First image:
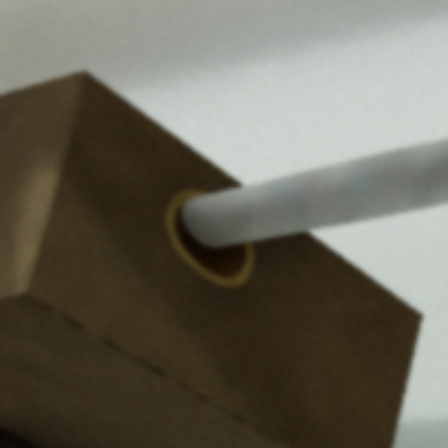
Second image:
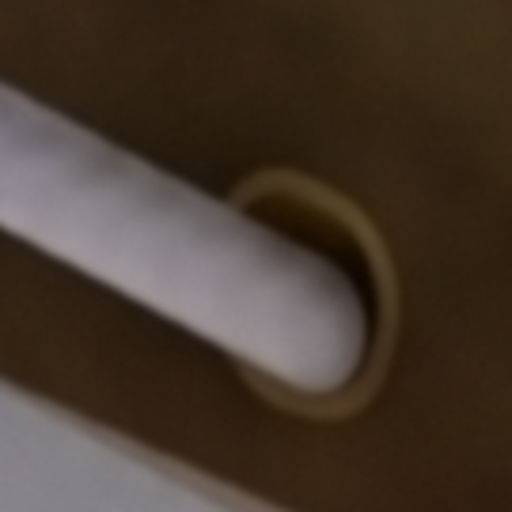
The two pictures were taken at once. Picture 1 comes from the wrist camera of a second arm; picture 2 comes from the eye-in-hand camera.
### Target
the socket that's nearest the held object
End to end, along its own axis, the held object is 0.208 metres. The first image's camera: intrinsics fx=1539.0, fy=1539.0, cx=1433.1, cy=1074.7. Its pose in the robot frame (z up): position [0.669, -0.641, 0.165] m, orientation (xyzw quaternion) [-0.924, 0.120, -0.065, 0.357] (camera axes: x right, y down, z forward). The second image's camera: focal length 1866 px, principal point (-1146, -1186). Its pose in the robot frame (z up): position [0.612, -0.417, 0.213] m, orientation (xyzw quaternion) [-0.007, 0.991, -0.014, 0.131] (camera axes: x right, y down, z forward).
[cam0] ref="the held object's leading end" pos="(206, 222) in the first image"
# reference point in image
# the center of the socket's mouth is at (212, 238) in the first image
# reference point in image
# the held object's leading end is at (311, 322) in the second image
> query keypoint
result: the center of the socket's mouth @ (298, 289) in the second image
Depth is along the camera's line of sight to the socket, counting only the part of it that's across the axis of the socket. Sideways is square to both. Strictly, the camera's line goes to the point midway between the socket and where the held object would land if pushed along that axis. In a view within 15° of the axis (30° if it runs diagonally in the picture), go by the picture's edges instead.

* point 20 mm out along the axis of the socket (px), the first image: (297, 219)
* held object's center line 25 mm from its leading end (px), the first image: (316, 198)
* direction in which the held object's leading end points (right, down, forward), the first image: [-0.95, -0.02, 0.31]
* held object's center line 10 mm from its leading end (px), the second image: (179, 251)
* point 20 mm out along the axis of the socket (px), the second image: (41, 149)
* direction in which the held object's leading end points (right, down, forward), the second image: [0.88, 0.48, 0.01]
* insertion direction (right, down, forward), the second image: [0.87, 0.48, 0.02]
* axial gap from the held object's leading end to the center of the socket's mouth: 0 mm
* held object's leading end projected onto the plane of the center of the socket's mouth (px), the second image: (317, 326)
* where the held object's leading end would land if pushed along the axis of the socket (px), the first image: (204, 223)

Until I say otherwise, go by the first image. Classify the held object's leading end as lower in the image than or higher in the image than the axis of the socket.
higher

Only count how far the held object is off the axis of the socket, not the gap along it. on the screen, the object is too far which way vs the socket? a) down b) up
b

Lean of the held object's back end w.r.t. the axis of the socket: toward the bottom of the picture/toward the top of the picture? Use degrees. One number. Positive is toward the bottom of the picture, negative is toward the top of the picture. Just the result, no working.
0

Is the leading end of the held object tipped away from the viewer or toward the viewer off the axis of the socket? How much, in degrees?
0°

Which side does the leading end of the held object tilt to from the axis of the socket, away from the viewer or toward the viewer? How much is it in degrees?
0°
